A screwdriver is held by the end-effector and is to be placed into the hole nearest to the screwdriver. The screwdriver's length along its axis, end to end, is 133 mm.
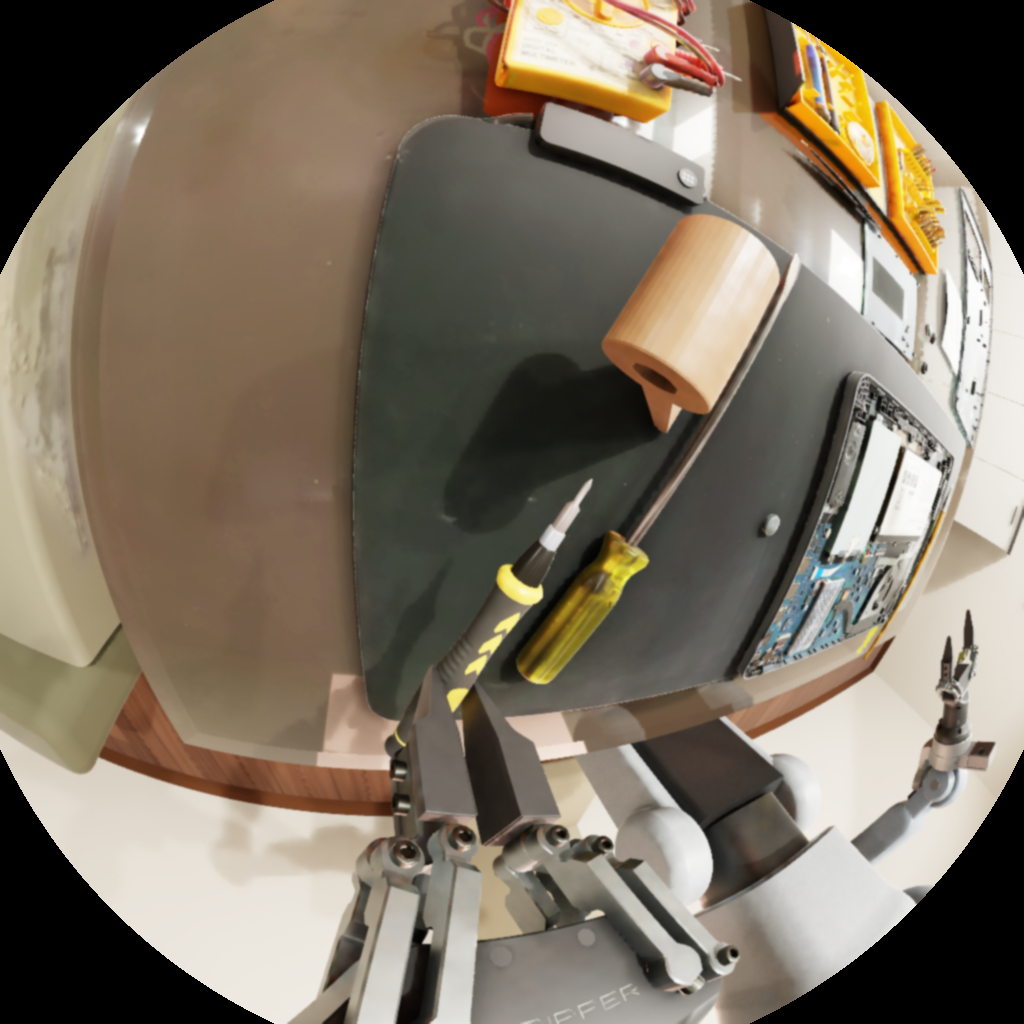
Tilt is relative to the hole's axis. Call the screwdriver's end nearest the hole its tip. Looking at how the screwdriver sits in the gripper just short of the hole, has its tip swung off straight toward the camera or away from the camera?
Its tip has swung 2° toward the camera.

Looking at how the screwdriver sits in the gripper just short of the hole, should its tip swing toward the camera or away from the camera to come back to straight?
Its tip should swing 2° away from the camera.

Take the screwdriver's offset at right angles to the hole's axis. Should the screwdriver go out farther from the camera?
No

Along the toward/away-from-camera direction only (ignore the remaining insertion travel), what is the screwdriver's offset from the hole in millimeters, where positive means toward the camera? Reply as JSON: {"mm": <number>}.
{"mm": -1.8}
